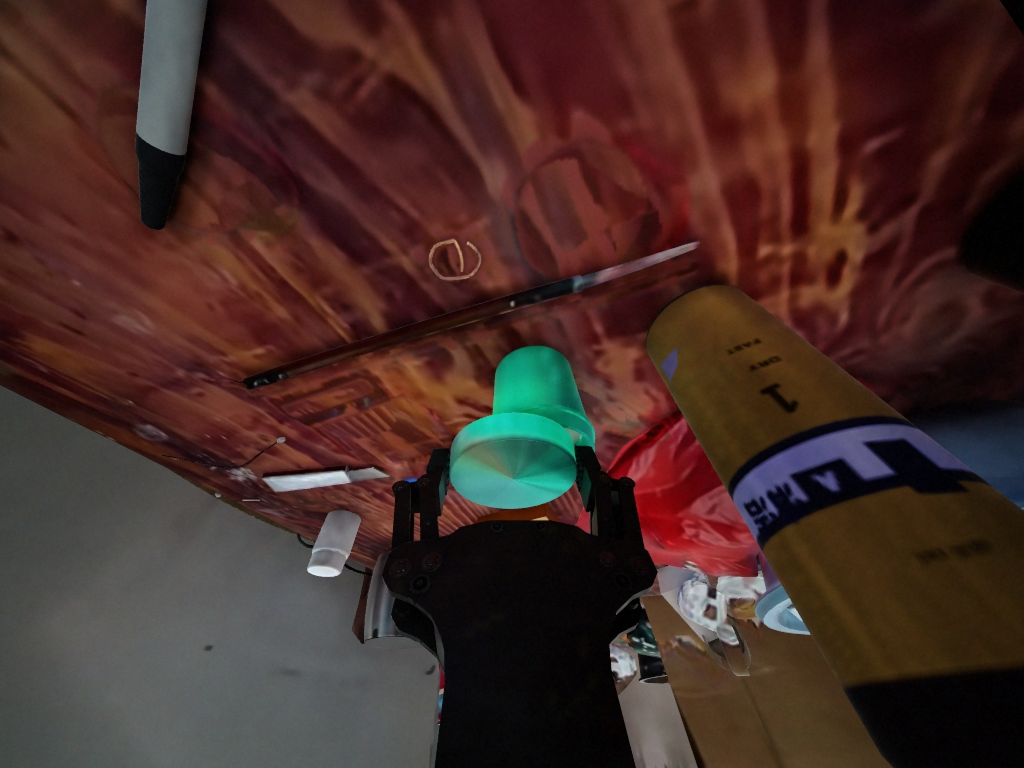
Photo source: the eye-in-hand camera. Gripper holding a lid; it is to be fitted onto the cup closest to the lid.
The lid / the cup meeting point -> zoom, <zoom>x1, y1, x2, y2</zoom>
<zoom>370, 240, 670, 540</zoom>
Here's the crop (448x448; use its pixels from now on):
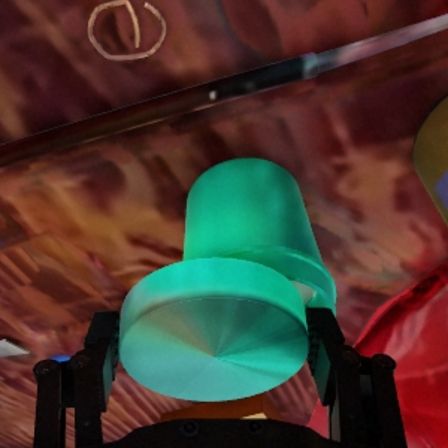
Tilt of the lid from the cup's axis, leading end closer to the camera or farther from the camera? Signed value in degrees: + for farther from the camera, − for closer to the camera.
-1
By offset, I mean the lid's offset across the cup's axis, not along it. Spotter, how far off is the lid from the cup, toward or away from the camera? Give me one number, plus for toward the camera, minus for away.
+10.3 mm
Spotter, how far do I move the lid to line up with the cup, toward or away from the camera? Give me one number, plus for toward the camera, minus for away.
-10.3 mm
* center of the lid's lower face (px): (213, 319)
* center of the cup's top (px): (257, 324)
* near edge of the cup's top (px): (256, 272)
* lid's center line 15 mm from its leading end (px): (214, 356)
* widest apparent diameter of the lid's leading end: 183 px
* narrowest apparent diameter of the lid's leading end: 109 px
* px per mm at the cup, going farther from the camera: 1.5
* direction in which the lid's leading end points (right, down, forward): [-0.03, -0.67, 0.74]
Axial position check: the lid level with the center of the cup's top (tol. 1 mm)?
no
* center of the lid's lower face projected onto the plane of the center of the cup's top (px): (212, 311)
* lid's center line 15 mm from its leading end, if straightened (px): (214, 356)
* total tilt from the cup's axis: 1°
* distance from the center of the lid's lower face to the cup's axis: 19.4 mm
